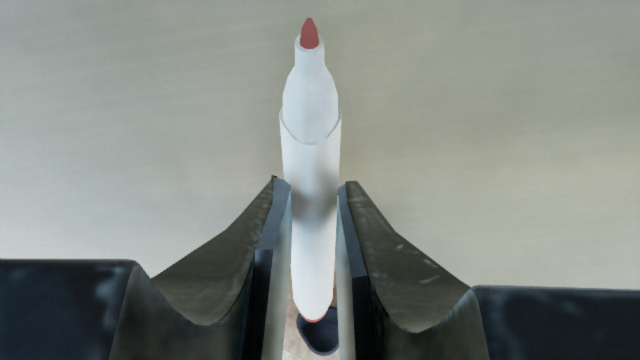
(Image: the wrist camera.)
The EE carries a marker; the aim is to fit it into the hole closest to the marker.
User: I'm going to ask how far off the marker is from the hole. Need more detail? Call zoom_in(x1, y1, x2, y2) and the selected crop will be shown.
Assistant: zoom_in(240, 210, 390, 360)
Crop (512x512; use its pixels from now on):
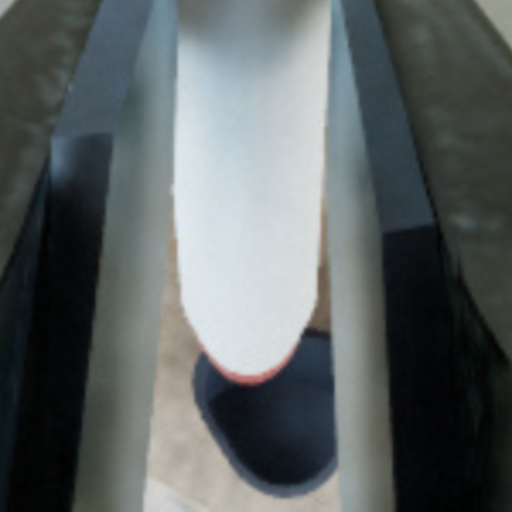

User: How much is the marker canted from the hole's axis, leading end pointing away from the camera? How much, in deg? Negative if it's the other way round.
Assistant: 0

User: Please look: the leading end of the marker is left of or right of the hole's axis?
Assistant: left

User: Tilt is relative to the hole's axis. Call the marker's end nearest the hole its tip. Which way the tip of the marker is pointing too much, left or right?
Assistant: It points too much to the right.

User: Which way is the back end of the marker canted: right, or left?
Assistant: It's canted left.

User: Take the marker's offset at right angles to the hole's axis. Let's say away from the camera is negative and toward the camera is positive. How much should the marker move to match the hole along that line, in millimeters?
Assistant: +4.7 mm

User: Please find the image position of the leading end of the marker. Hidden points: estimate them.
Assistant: (249, 333)

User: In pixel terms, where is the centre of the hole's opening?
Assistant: (283, 402)

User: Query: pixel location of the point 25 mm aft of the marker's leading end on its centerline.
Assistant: (247, 215)

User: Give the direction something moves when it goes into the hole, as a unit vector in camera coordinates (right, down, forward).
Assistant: [-0.06, 0.55, 0.83]

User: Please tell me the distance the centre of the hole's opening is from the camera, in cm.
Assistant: 20.9 cm

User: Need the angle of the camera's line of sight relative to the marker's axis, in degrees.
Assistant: 23

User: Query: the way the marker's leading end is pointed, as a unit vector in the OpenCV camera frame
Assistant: [0.00, 0.56, 0.83]

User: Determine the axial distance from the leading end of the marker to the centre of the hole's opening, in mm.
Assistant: 3.9

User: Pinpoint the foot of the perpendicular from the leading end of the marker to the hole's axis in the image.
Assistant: (286, 387)

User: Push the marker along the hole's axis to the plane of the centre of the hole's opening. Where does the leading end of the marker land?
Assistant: (247, 349)
